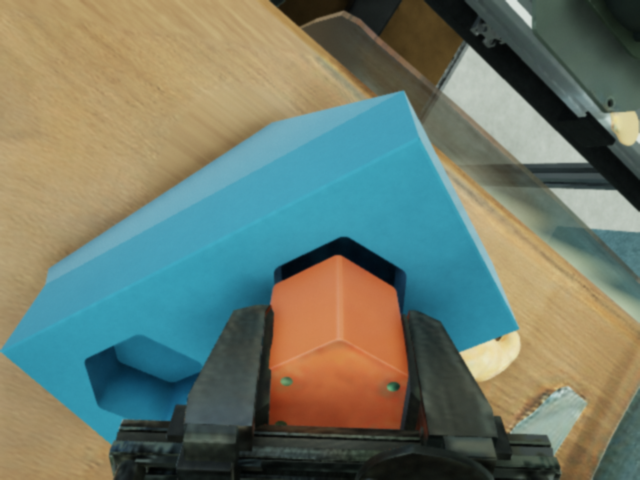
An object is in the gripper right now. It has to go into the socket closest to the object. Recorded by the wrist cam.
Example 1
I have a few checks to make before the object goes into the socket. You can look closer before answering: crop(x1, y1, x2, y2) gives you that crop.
crop(130, 130, 470, 470)
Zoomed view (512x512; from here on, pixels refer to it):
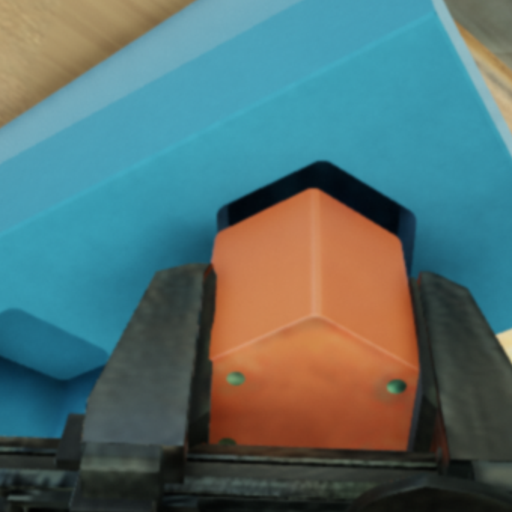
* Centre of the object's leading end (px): (308, 278)
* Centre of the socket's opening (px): (317, 256)
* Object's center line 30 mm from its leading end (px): (310, 379)
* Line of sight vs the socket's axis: 39 degrees
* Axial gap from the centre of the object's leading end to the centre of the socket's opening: 2.0 mm
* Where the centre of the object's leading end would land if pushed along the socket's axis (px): (308, 271)
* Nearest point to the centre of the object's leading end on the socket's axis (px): (317, 262)
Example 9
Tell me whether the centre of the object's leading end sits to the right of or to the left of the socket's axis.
Left
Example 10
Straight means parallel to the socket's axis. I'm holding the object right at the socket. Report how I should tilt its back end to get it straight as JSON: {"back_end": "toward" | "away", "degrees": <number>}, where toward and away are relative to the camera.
{"back_end": "away", "degrees": 3}
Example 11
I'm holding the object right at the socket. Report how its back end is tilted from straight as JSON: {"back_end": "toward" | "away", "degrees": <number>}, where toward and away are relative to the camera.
{"back_end": "toward", "degrees": 3}
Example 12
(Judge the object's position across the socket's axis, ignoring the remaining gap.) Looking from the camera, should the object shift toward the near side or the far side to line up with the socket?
Near side
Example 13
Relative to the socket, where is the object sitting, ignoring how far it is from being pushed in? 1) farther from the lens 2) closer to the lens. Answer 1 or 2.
1
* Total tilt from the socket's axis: 3 degrees
